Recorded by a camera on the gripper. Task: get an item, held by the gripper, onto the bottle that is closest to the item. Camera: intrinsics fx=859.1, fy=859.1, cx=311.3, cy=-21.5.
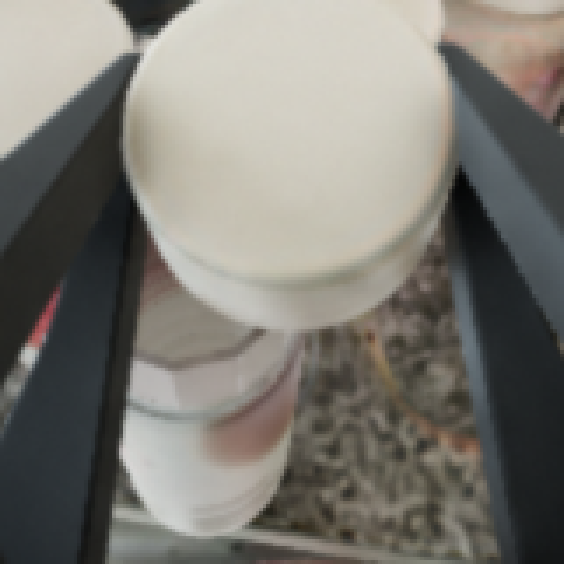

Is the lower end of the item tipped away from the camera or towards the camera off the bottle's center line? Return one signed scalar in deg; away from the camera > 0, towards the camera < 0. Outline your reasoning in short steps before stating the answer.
If it were straight, the item would be seen about 28° from end-on
It's seen about 21° from end-on
Its upper end leans 28 - 21 = 7° towards the camera, so its lower end points away from the camera
So: 7

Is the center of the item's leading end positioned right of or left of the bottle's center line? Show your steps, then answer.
Lower end at x=294, y=179, bottle at x=187, y=247
Gap along the axis ≈ 14.2 mm
Pushed straight on, it lands at x=290, y=225
Its miss has a component of 102.8 px right
Scale that way ≈ 6.82 px/mm
Offset = 102.8 / 6.82 = 15.1 mm
So: right

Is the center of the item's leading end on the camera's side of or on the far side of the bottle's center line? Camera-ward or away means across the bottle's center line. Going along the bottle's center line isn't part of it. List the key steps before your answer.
Lower end at x=294, y=179, bottle at x=187, y=247
Gap along the axis ≈ 14.2 mm
Pushed straight on, it lands at x=290, y=225
Its miss has a component of 18.1 px away from the camera
Scale that way ≈ 6.46 px/mm
Offset = 18.1 / 6.46 = 2.8 mm
So: far side

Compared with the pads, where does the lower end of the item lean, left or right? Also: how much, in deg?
left, 1 degree

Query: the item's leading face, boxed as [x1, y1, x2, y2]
[149, 52, 438, 333]

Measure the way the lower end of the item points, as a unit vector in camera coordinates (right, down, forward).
[0.00, 0.56, 0.83]

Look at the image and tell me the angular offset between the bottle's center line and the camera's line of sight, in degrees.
24 degrees
